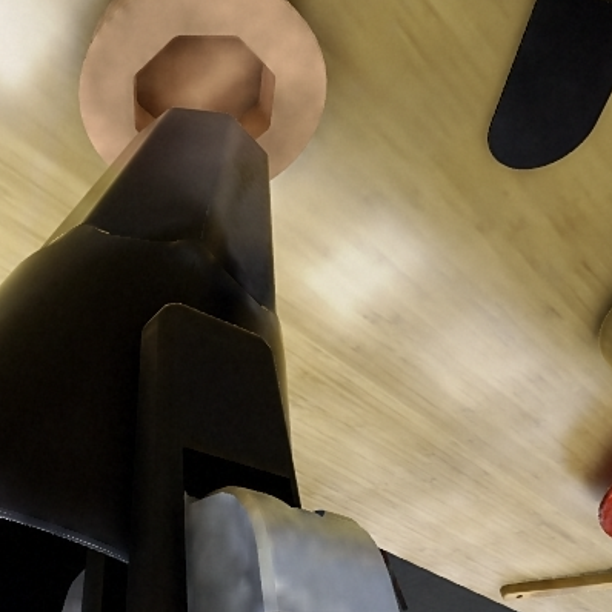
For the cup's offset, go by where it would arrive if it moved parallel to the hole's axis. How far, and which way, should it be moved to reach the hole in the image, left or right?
6.1 mm right
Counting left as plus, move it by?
-6.1 mm
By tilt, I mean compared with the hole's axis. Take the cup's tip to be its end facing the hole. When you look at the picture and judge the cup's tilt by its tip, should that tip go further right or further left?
The tip should go further left.
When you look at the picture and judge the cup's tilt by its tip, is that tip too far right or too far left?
The tip is too far right.
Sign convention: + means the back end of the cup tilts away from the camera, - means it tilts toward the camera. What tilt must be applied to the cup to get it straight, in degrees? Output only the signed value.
+3
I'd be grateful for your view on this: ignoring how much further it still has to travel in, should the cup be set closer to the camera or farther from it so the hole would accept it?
closer
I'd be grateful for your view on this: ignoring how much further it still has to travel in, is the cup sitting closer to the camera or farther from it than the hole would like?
farther
